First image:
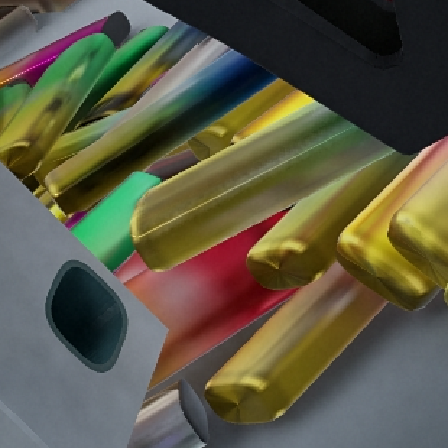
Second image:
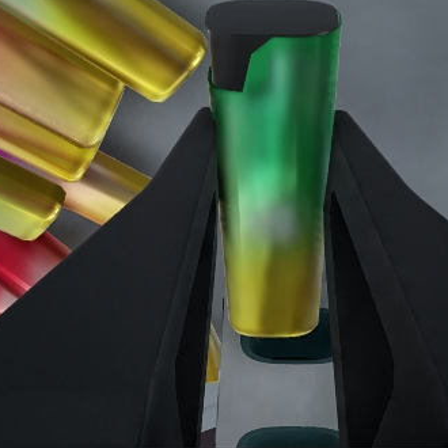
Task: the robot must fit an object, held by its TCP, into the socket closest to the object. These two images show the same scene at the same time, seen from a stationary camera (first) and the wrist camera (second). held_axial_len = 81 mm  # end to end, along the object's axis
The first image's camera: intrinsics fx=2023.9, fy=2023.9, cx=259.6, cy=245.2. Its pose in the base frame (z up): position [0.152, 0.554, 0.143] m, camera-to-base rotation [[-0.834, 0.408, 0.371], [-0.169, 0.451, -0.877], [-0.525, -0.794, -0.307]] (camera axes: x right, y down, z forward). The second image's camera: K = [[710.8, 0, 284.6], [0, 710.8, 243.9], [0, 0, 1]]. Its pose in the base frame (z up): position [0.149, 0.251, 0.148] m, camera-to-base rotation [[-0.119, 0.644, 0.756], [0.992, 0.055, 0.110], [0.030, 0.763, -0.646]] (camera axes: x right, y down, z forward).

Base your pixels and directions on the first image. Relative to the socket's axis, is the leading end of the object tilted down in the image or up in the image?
Up
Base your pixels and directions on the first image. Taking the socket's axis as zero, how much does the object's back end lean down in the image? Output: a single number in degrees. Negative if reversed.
+12
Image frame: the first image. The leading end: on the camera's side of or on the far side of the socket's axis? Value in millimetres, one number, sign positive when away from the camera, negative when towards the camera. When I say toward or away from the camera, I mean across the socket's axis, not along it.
+5.1
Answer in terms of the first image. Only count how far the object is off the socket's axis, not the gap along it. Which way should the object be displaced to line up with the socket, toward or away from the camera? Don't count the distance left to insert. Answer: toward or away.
toward
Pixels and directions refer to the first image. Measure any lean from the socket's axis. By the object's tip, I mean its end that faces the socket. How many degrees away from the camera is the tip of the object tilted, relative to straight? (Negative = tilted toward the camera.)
-3°
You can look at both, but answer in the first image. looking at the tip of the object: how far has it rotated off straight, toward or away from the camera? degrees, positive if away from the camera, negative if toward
-3°
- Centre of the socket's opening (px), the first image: [87, 314]
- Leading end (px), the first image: [146, 235]
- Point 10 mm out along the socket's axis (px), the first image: [130, 277]
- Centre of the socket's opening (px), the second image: [295, 334]
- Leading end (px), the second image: [273, 321]
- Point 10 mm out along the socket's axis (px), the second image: [296, 319]
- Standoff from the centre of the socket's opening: 14.7 mm
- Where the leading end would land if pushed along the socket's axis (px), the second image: [273, 343]
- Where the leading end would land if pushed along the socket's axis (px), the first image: [83, 289]
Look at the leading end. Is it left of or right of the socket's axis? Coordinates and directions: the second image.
Left
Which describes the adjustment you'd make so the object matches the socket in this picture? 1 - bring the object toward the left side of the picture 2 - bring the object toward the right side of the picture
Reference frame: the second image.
2
